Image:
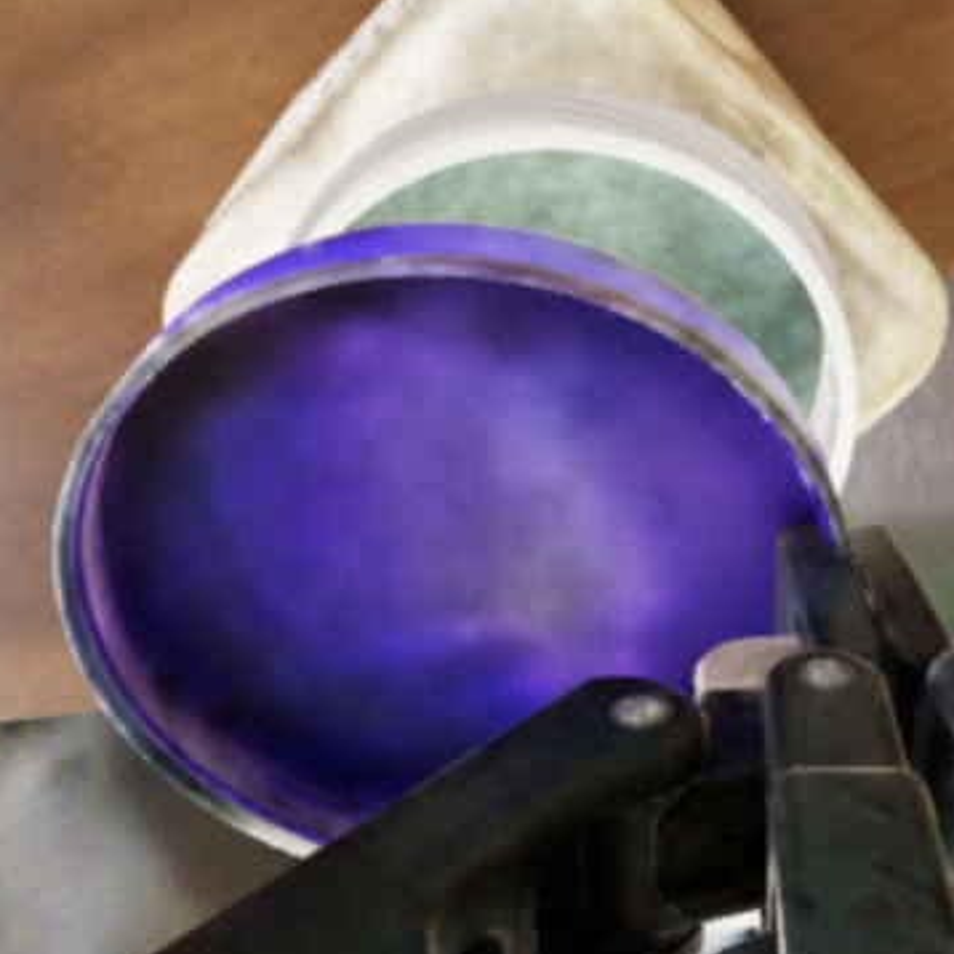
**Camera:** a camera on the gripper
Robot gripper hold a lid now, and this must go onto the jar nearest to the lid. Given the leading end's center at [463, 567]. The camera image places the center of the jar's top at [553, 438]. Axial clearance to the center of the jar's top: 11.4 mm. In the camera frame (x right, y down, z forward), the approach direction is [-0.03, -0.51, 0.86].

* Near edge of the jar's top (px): [567, 128]
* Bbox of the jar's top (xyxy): [244, 133, 860, 678]
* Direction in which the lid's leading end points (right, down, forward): [0.05, -0.58, 0.82]
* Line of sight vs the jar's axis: 27.6°
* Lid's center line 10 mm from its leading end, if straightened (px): [459, 610]
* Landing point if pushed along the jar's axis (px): [466, 523]
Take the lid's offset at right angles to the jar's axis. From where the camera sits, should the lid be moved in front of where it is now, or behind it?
in front
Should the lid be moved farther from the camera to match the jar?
No
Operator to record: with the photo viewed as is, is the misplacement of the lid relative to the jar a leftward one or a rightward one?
Leftward
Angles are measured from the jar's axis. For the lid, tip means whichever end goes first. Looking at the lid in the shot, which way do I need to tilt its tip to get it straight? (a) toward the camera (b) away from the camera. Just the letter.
b
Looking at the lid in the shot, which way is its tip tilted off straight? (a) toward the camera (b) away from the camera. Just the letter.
a
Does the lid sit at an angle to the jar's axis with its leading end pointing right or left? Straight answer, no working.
Right
